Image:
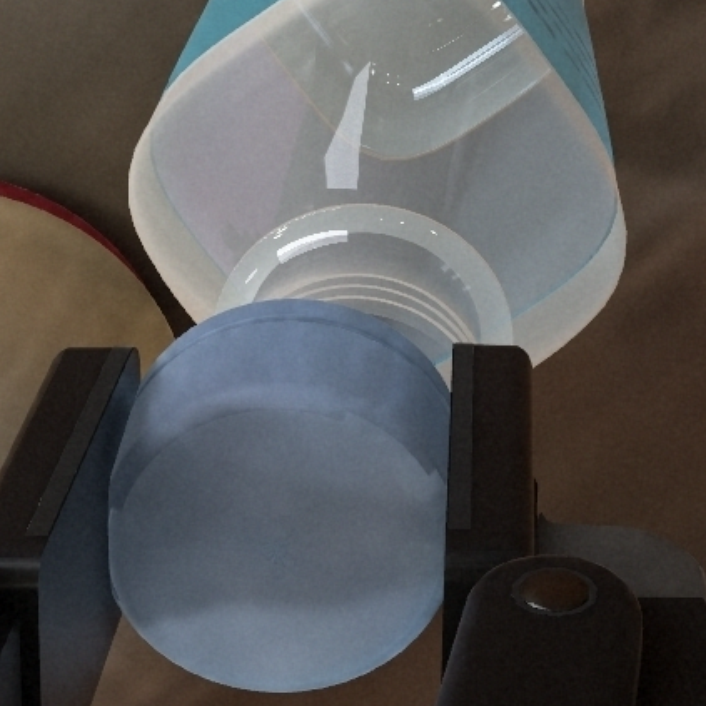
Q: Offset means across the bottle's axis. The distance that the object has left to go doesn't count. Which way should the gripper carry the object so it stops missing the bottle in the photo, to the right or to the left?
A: It should carry it to the right.

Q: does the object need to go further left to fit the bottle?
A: no

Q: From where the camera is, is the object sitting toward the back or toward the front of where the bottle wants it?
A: front
